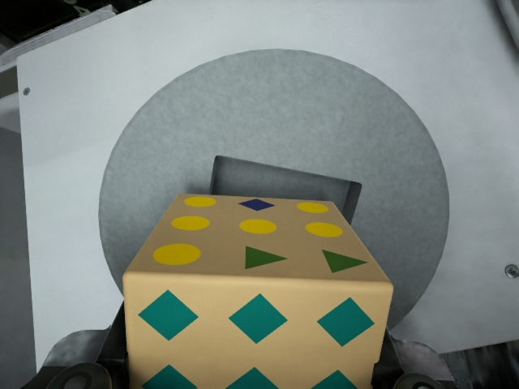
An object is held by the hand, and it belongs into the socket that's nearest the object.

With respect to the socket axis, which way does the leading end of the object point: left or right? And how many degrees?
1 degree left

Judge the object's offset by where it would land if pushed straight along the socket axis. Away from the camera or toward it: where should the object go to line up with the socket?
Toward it

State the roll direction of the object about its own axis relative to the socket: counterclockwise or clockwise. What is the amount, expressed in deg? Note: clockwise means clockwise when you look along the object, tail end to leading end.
8 degrees counterclockwise

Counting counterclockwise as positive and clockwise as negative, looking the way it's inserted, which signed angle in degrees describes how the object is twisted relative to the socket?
8°

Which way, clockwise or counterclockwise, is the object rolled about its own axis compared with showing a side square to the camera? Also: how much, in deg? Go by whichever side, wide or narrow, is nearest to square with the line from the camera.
4 degrees clockwise

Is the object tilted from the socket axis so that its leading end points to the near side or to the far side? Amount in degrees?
1 degree to the far side

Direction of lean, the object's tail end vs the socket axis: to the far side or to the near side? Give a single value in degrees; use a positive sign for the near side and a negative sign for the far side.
1

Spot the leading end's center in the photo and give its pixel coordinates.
(251, 266)

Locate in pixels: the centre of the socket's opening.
(274, 237)

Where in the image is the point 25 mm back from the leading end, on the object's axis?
(252, 304)

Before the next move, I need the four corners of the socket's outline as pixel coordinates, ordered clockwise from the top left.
(215, 154), (363, 183), (325, 307), (193, 285)

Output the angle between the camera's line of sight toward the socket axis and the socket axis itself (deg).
25

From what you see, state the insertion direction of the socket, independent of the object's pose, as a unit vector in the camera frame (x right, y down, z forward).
[-0.01, -0.31, 0.95]

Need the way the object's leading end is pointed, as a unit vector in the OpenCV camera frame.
[-0.03, -0.30, 0.95]

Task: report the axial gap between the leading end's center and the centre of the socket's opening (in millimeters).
14

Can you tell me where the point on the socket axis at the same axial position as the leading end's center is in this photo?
(276, 252)

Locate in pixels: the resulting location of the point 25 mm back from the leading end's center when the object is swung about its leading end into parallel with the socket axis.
(250, 305)

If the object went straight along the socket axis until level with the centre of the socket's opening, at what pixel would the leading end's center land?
(252, 249)
